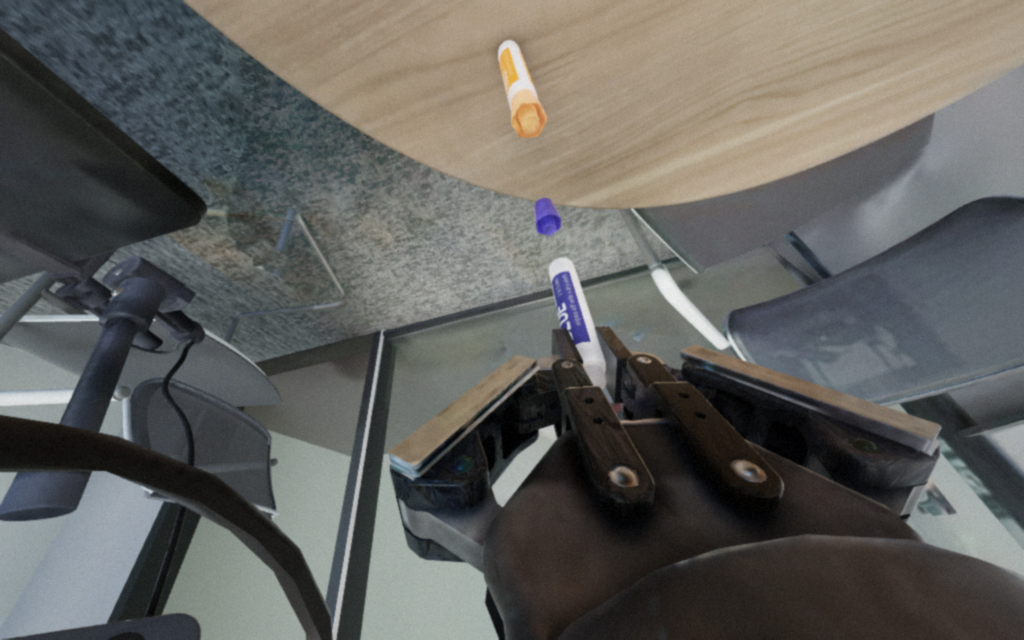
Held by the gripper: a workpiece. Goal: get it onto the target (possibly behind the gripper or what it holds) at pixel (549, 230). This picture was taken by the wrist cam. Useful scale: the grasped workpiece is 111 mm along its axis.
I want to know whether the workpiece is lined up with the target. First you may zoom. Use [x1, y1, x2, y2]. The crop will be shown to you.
[490, 190, 610, 310]
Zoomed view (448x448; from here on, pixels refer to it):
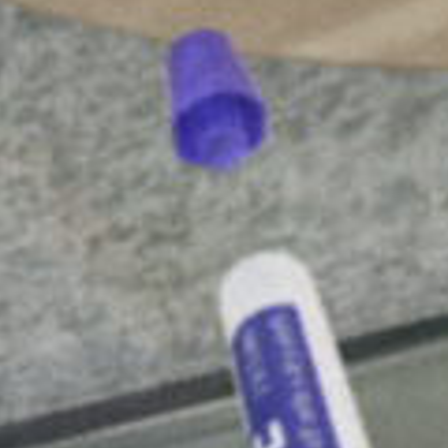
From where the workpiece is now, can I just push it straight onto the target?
Not yet. Tilt the workpiece's back end 14° away from the viewer, pivoting on its leading end. Move the workpiece 0.0005 m to the left and 0.0060 m toward the viewer. Then slide it straight on.
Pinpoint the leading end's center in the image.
(265, 293)
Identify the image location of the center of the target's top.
(223, 149)
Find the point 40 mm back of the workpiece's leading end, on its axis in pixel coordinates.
(302, 427)
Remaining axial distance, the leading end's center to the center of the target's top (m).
0.0339 m
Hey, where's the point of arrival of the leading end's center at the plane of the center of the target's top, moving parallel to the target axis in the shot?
(232, 171)
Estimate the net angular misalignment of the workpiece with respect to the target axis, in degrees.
14°
